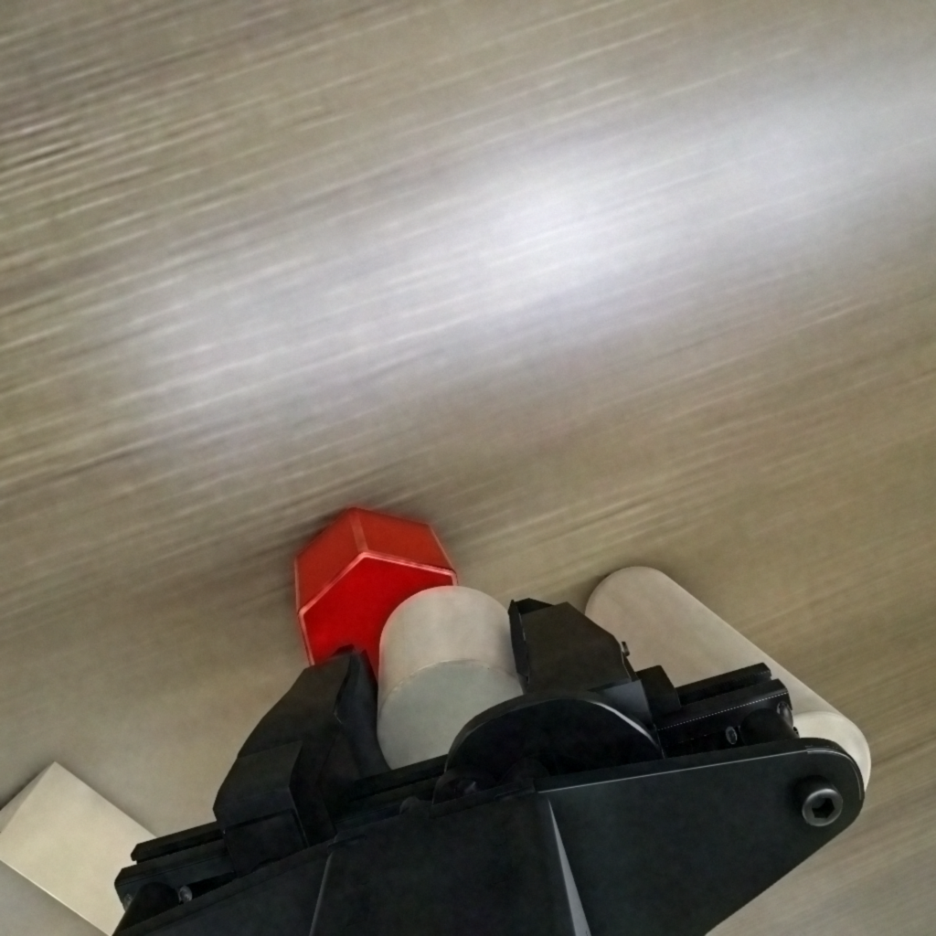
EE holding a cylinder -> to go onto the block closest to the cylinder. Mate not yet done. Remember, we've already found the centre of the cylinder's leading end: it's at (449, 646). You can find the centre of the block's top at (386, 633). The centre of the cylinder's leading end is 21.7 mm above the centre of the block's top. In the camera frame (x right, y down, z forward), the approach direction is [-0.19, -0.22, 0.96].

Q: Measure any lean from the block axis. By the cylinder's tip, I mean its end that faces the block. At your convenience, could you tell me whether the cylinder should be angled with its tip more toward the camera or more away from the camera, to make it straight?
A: Away
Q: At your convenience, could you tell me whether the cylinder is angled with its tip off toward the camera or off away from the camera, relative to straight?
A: Toward
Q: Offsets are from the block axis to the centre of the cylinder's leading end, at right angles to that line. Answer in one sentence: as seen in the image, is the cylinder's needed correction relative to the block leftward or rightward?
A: Its needed correction is leftward.
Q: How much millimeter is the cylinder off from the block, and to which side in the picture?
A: 12 mm to the right
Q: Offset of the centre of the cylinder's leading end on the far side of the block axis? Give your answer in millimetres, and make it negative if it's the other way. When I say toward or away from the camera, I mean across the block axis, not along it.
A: -2
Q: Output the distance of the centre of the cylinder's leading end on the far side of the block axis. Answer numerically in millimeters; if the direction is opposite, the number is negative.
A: -2
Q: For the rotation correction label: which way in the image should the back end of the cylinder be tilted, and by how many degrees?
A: Right, 9°
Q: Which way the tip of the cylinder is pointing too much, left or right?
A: It points too much to the right.
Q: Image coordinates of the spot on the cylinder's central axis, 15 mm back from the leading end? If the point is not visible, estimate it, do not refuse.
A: (453, 687)
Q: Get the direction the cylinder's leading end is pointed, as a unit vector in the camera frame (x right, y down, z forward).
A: [-0.07, -0.33, 0.94]
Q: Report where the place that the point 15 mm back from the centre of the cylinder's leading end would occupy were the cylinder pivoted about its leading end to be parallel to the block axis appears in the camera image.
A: (462, 678)
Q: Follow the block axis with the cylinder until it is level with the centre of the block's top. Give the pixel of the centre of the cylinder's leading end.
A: (434, 607)
